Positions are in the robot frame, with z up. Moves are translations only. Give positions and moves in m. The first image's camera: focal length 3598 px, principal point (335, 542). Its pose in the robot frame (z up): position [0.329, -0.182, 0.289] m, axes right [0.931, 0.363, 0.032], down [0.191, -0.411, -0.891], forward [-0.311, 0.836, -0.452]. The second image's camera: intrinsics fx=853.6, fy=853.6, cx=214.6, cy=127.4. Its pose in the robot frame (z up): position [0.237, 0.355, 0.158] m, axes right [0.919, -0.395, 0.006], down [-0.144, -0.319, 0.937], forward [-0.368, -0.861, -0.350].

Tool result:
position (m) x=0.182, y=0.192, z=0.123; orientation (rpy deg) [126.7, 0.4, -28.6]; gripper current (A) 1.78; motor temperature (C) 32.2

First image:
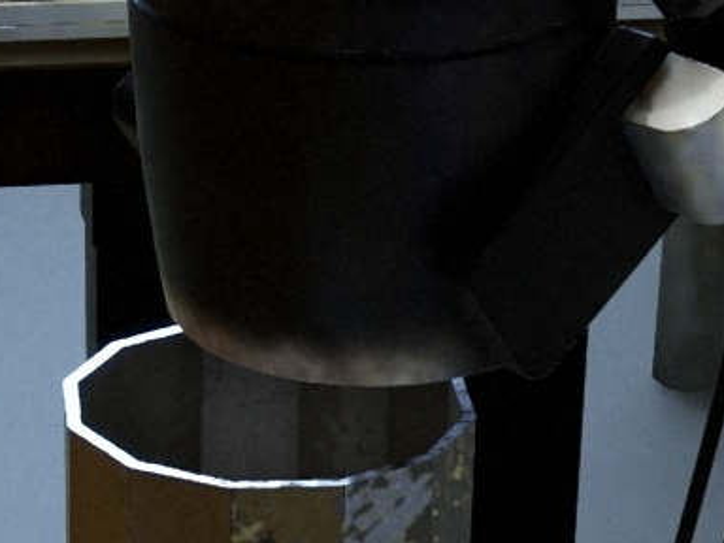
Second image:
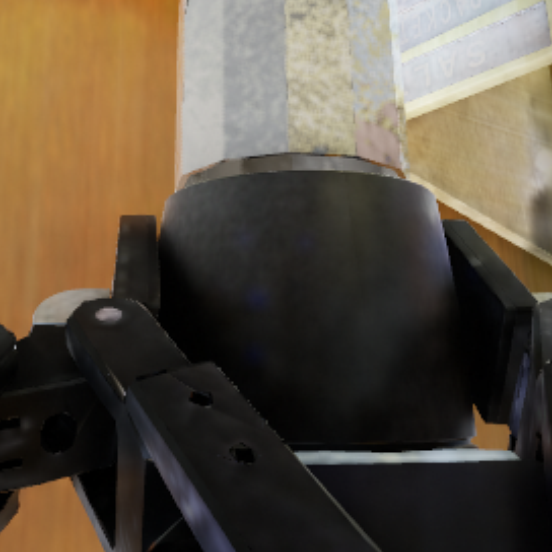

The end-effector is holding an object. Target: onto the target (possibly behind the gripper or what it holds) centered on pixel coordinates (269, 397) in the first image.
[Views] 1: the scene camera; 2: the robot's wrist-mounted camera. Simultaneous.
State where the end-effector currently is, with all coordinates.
x=0.182, y=0.192, z=0.123
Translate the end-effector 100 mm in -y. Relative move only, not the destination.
x=0.000, y=-0.100, z=0.000
